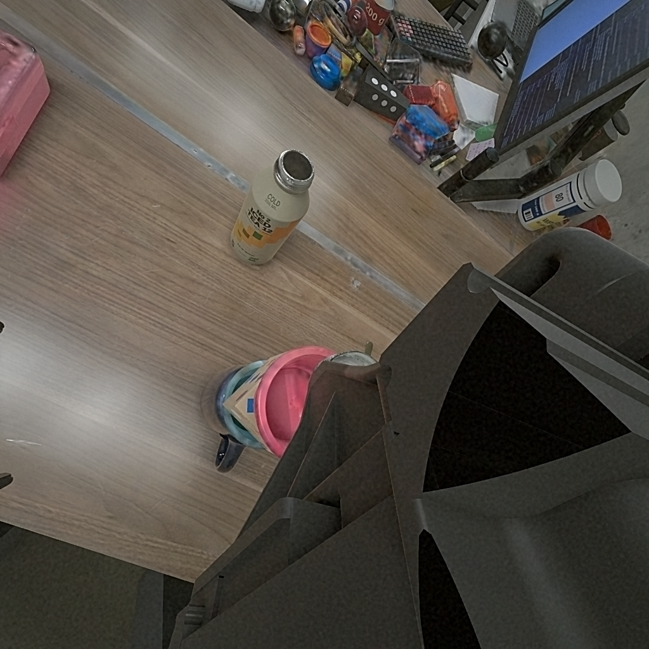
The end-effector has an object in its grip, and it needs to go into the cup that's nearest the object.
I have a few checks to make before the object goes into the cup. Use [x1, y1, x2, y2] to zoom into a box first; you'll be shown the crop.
[180, 310, 410, 540]
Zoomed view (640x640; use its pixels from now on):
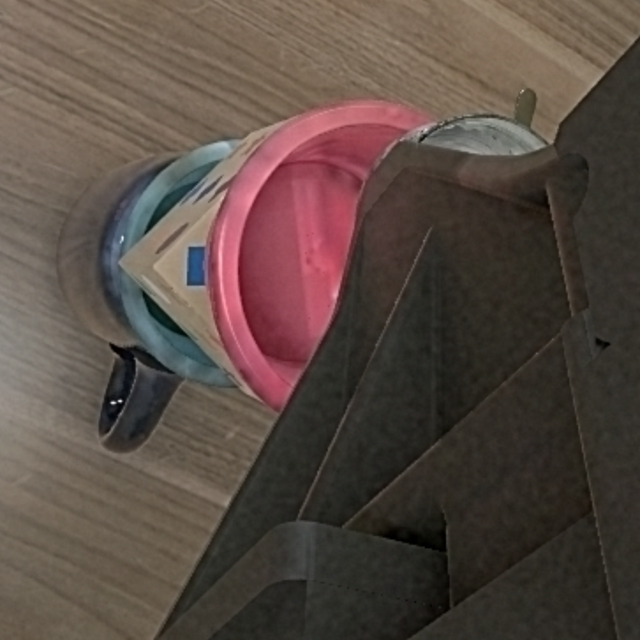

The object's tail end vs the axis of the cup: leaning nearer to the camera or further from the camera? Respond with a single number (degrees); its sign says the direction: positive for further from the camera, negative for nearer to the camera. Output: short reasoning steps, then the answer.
If it were straight, the object would be seen about 28° from end-on
It's seen about 27° from end-on
Its tail end leans 28 - 27 = 1° nearer to the camera, so its leading end points further from the camera
Answer: -1

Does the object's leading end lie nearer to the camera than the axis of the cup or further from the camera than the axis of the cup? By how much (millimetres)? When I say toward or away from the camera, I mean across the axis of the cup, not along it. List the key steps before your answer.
Leading end at (447, 226), cup at (375, 263)
Gap along the axis ≈ 38.4 mm
Pushed straight in, it lands at (363, 229)
Its miss has a component of 12.2 px nearer to the camera
Scale that way ≈ 4.28 px/mm
Offset = 12.2 / 4.28 = 2.9 mm
Answer: nearer, 2.9 mm

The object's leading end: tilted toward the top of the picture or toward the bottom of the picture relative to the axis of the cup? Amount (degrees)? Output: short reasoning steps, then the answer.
Leading end at (447, 226)
10 mm back along its center line: (474, 228)
If it were straight, that would be at (475, 226)
The difference has a component of 2.1 px toward the bottom of the picture
At about 6.07 px/mm, that's 2.1 / 6.07 = 0.3 mm
Its tail end leans asin(0.3 / 10) = 2° that way, so its leading end points toward the top of the picture
Answer: up, 2°

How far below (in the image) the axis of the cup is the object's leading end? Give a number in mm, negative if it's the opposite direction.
-7.1
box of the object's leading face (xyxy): [351, 123, 535, 334]
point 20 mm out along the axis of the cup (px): (416, 265)
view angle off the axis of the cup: 24°
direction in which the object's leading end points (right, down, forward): [-0.41, 0.16, 0.90]
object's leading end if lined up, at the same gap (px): (461, 267)
